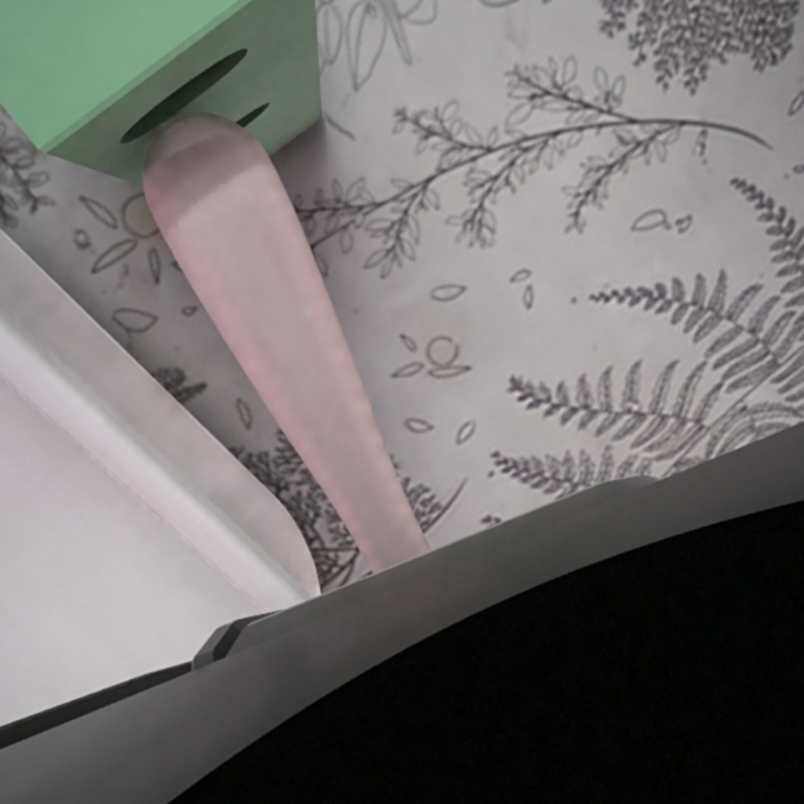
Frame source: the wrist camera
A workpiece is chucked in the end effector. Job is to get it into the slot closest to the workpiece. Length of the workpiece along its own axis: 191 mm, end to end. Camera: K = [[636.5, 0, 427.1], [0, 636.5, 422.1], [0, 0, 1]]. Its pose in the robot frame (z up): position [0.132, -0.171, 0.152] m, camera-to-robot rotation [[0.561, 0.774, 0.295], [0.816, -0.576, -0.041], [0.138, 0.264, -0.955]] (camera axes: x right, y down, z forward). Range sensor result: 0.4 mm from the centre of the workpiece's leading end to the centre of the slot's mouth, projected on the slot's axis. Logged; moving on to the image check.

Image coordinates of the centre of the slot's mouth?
x=183, y=96

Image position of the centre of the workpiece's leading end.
x=175, y=116

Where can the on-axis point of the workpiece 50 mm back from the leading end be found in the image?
x=357, y=470

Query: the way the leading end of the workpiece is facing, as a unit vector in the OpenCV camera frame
[-0.40, -0.87, -0.29]

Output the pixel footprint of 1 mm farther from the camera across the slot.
2.8

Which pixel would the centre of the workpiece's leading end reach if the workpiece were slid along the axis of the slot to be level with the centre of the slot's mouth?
x=173, y=113

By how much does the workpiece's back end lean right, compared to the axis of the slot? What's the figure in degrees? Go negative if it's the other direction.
-11

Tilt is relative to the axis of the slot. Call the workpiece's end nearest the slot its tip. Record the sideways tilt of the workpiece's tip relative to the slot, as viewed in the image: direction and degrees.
Right, 11°

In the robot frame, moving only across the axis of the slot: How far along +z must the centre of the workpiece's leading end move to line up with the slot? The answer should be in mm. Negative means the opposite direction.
2.7

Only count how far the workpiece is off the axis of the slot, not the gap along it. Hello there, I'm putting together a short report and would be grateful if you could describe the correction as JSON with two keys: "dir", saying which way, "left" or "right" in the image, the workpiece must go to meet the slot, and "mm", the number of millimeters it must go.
{"dir": "right", "mm": 2.1}

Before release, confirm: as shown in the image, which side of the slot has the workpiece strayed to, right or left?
Left

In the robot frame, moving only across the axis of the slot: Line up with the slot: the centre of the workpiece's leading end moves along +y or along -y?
+y

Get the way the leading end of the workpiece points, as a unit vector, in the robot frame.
[-0.98, 0.18, -0.01]

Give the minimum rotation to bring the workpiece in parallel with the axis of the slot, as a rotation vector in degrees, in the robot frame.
[0, 0, 11]

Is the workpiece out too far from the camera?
Yes

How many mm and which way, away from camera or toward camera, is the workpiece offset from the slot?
2.9 mm away from the camera.

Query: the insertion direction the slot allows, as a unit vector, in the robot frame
[-1.00, 0.00, 0.00]
